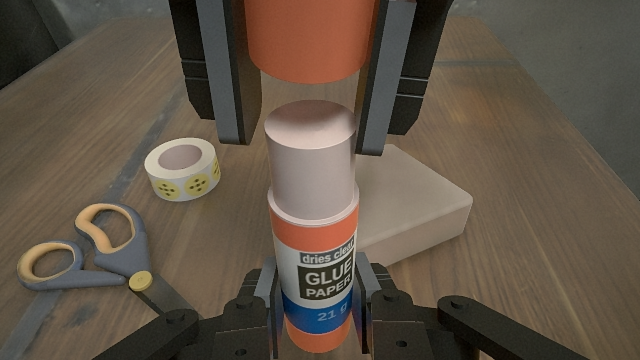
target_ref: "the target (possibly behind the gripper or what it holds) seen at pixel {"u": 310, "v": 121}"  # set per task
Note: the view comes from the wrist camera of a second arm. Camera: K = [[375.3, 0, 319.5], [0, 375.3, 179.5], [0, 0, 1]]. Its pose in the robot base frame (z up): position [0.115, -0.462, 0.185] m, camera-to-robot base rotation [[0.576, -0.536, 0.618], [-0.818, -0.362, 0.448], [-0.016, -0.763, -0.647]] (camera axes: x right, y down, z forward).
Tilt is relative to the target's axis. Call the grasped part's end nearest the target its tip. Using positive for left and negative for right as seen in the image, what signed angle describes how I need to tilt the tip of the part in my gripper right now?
-4°
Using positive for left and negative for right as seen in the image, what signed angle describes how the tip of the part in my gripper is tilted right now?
4°
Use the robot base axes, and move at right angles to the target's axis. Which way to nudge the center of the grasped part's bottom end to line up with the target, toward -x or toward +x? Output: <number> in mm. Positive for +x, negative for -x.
-2
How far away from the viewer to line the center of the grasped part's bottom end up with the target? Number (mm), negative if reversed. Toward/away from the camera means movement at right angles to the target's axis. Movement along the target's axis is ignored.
-3
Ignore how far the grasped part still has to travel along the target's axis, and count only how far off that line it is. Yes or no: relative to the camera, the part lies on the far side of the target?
Yes
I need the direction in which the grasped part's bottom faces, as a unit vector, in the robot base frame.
[0.08, 0.14, -0.99]
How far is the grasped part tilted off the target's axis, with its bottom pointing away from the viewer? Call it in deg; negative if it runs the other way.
9
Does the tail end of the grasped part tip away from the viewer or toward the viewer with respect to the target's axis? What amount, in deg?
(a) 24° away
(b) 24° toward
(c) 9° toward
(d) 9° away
c
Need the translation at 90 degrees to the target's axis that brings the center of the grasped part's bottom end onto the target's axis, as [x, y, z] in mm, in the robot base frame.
[-2.4, -2.0, 0.0]
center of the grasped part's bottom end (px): [307, 50]
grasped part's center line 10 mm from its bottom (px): [309, 6]
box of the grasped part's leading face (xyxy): [248, 22, 366, 84]
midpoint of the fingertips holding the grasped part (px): [305, 109]
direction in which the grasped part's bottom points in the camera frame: [-0.05, 0.65, 0.75]
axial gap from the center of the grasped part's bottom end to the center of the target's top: 17 mm
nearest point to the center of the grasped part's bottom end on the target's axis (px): [308, 55]
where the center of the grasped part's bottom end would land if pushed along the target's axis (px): [310, 115]
